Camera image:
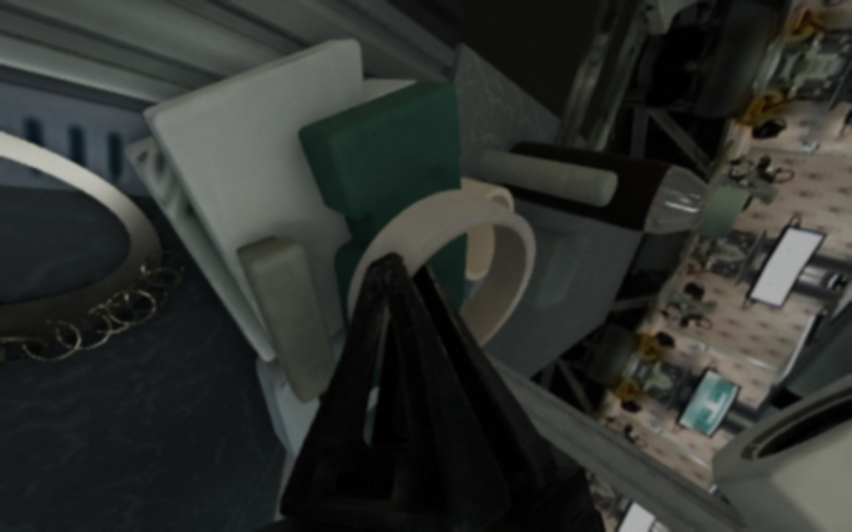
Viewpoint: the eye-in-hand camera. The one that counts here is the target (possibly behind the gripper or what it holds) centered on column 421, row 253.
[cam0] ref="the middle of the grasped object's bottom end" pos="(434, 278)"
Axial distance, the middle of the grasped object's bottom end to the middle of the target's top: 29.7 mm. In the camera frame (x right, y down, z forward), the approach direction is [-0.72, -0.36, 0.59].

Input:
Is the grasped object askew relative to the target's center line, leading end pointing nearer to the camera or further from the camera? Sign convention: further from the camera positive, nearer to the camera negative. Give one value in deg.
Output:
+5
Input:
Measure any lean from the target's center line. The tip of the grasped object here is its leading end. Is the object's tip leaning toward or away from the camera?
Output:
It's leaning away from the camera.
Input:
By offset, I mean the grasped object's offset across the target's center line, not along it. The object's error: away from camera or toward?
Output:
Toward the camera.
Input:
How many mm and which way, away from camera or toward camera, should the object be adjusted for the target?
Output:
19.7 mm away from the camera.
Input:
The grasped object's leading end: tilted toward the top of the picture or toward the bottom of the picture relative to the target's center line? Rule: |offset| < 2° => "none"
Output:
Up
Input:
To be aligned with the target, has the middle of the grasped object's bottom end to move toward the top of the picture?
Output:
Yes
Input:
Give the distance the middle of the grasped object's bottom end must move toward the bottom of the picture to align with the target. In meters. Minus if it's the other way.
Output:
-0.0088
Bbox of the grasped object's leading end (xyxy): [348, 189, 503, 350]
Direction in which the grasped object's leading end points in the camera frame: [-0.57, -0.51, 0.64]
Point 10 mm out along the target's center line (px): (434, 259)
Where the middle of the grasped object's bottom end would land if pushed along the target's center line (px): (394, 257)
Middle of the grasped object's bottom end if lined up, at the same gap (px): (461, 272)
